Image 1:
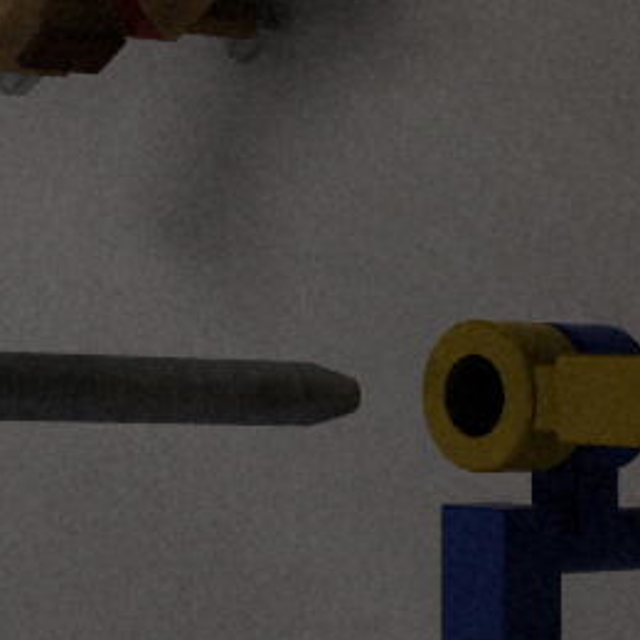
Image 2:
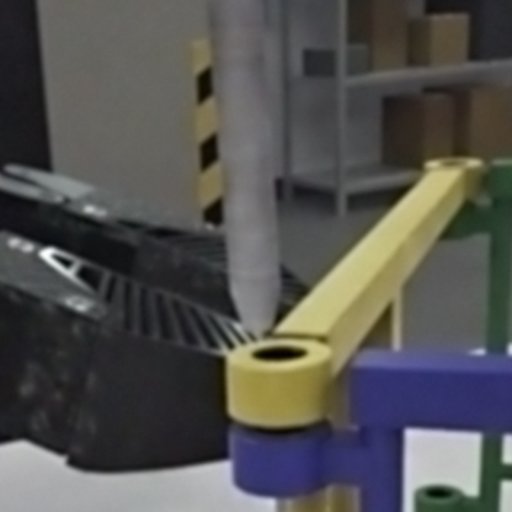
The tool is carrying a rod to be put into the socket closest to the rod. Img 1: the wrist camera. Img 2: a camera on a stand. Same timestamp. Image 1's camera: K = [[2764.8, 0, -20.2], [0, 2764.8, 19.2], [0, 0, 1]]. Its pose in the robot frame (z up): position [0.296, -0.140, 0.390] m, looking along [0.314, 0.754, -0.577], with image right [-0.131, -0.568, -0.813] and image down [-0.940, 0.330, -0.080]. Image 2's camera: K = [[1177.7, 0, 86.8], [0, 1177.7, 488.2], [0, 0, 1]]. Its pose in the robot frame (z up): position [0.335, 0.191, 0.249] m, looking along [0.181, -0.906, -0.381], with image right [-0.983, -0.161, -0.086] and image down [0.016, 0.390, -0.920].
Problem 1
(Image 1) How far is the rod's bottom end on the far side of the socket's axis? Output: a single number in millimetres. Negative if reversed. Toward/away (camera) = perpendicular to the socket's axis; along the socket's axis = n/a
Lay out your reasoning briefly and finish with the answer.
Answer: Image 1: leading end at (349, 395), socket at (473, 395)
Image 2: leading end at (258, 328), socket at (279, 353)
Let g be the gap along the axis, d the offset away from image 1's camera, and s the offset downward in image 1
s ≈ 0.0 mm
In image 1 it looks 11.5 mm out along the axis: 0.7 g + 0.72 d = 11.5
In image 2 it looks 3.2 mm out along the axis: 0.96 g - 0.28 d - 0.07 s = 3.2
Solving: g = 6.2 mm, d = 9.9 mm
Answer: 9.9
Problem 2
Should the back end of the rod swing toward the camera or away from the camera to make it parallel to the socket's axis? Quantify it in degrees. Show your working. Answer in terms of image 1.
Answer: Leading end at (349, 395)
30 mm back along its center line: (79, 388)
If it were straight, that would be at (97, 394)
The difference has a component of 18.7 px away from the camera
At about 6.98 px/mm, that's 18.7 / 6.98 = 2.7 mm
Its back end leans asin(2.7 / 30) = 5° that way, so its leading end points toward the camera
Answer: 5° toward
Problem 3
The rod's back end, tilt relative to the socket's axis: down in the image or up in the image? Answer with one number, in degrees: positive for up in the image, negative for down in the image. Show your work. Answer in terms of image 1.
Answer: Leading end at (349, 395)
30 mm back along its center line: (79, 388)
If it were straight, that would be at (97, 394)
The difference has a component of 6.7 px up in the image
At about 11.47 px/mm, that's 6.7 / 11.47 = 0.6 mm
Its back end leans asin(0.6 / 30) = 1° that way, so its leading end points down in the image
Answer: 1
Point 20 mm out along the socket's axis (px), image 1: (312, 395)
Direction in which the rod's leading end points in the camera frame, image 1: [0.86, 0.09, 0.50]
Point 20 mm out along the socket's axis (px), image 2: (275, 200)
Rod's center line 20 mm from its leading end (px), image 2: (246, 165)
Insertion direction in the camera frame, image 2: [0.09, 0.92, 0.38]
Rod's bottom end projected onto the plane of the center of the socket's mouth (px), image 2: (260, 376)
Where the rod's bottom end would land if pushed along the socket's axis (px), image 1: (397, 395)
